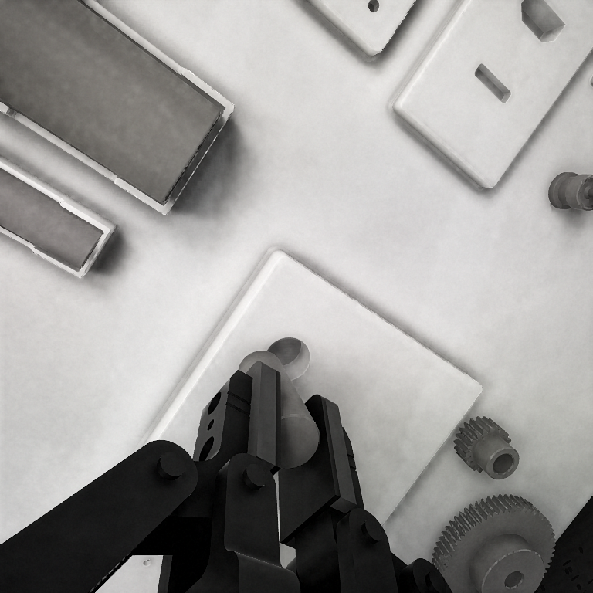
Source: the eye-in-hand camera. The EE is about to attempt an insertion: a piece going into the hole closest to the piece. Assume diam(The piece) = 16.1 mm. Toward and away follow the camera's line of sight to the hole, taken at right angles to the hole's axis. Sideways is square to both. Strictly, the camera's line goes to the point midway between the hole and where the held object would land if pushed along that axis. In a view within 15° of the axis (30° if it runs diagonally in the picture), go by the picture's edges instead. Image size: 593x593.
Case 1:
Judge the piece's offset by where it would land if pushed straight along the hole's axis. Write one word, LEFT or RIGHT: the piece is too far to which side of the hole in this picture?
LEFT
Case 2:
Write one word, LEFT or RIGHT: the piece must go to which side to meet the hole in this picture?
RIGHT
